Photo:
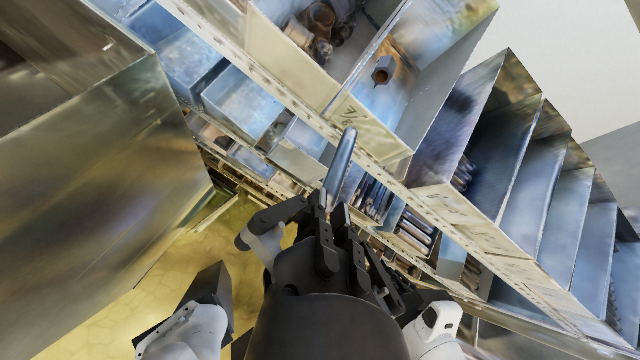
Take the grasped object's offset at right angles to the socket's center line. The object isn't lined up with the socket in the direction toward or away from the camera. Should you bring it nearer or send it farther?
Farther
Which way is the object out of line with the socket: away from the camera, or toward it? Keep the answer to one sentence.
It is out of line toward the camera.
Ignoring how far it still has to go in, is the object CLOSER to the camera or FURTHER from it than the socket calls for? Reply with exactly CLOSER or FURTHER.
CLOSER
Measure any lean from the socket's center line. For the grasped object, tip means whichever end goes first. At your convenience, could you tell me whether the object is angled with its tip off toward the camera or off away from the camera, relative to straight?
Away
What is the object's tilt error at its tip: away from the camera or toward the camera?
The tip is off by 8° away from the camera.
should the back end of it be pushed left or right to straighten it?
left
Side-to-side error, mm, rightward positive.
-9.3 mm
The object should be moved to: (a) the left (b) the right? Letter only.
b
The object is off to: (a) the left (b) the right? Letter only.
a
